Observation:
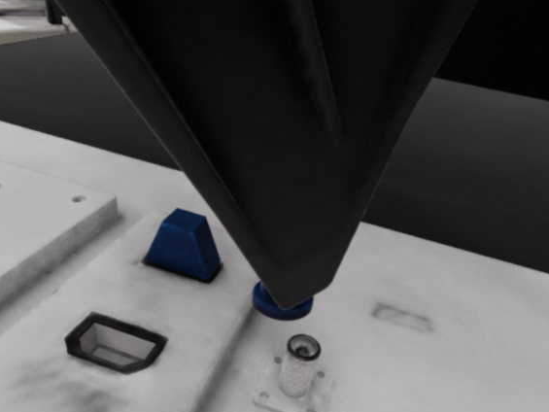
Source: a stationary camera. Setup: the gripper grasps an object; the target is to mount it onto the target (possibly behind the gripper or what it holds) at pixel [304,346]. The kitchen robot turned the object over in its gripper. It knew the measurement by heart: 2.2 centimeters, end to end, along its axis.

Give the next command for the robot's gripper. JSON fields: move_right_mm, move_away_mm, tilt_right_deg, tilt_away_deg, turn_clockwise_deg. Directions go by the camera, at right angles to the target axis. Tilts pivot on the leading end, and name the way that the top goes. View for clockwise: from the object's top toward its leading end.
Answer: {"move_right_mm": 7.7, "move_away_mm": -2.8, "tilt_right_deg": 3, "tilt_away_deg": -8, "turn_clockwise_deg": 0}
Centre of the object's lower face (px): [281, 303]
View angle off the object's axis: 56.2°
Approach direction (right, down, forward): [-0.15, 0.80, 0.58]
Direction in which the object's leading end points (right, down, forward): [-0.12, 0.88, 0.46]
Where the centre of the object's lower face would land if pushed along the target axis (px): [276, 330]
